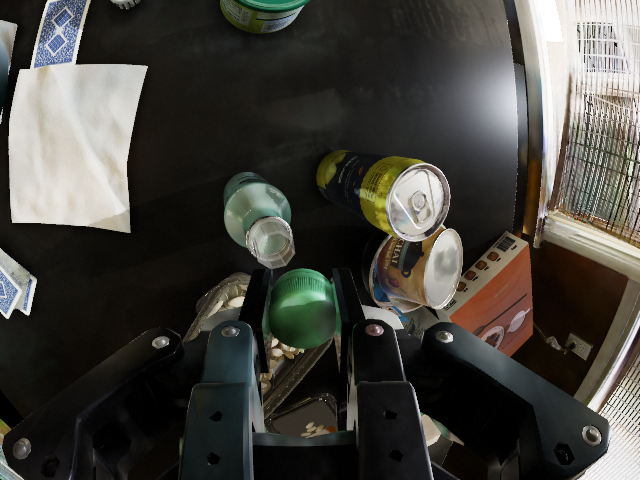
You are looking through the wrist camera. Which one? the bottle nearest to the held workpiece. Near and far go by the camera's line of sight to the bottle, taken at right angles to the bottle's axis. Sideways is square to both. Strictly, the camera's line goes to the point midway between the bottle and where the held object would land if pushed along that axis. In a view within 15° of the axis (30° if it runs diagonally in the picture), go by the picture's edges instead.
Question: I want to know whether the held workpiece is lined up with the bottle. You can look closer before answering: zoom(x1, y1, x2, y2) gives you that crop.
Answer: zoom(220, 210, 350, 340)
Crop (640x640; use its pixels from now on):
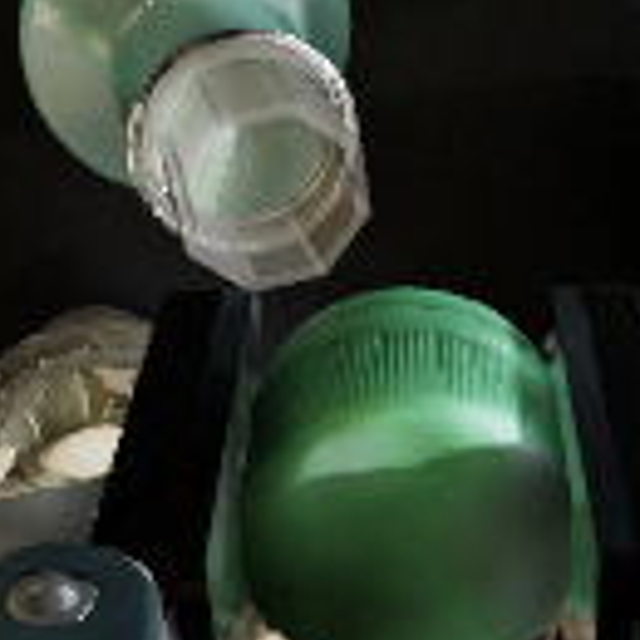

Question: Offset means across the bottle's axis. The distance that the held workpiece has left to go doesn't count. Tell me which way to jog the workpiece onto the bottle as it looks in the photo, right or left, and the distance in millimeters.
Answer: Left, 0.8 millimeters

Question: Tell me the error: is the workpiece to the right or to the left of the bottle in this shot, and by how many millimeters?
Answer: To the right, 0.8 millimeters

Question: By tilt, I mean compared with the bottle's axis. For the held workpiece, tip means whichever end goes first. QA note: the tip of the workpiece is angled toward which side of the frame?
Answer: Right

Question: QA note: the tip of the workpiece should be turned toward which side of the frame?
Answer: Left

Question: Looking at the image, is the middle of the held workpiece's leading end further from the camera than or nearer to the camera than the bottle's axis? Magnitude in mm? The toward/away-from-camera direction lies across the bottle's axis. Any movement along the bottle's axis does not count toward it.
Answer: Further, 7.7 mm

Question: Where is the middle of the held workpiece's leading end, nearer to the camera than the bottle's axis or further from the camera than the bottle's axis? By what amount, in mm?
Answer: Further, 7.7 mm

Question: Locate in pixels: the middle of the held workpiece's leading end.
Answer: [408, 423]

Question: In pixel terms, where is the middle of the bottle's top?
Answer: [273, 198]

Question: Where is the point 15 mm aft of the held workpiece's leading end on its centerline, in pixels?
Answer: [407, 528]

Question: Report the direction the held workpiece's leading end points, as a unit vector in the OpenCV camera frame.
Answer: [-0.05, -0.34, 0.94]

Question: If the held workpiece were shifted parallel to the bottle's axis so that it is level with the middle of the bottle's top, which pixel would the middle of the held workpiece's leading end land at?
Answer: [313, 254]
